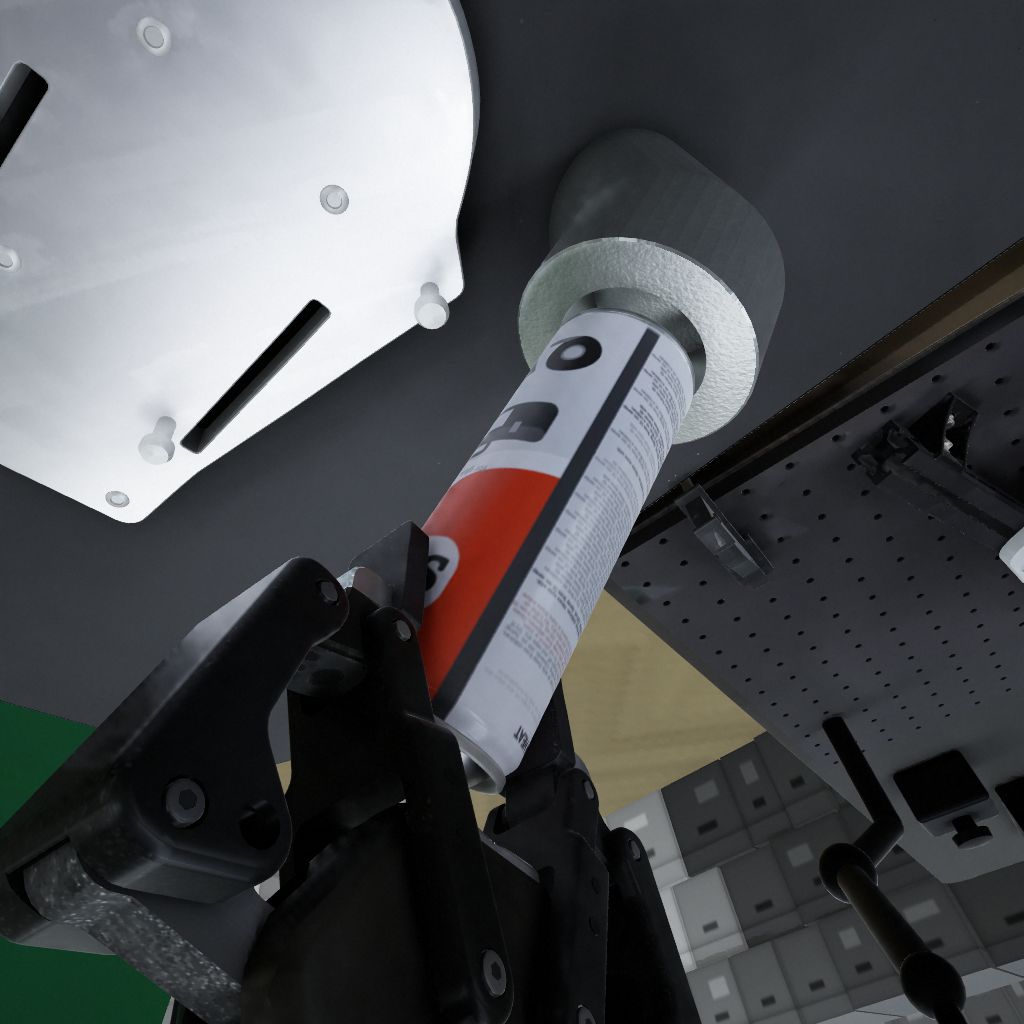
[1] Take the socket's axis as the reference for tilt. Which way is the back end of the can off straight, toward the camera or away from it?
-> Away from the camera, by 2°.
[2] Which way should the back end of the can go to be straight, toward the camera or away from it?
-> Toward the camera, by 2°.
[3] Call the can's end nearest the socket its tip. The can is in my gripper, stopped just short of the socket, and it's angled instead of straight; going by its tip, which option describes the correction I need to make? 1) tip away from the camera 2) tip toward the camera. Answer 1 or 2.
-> 1
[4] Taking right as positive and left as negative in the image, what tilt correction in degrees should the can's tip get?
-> -2°
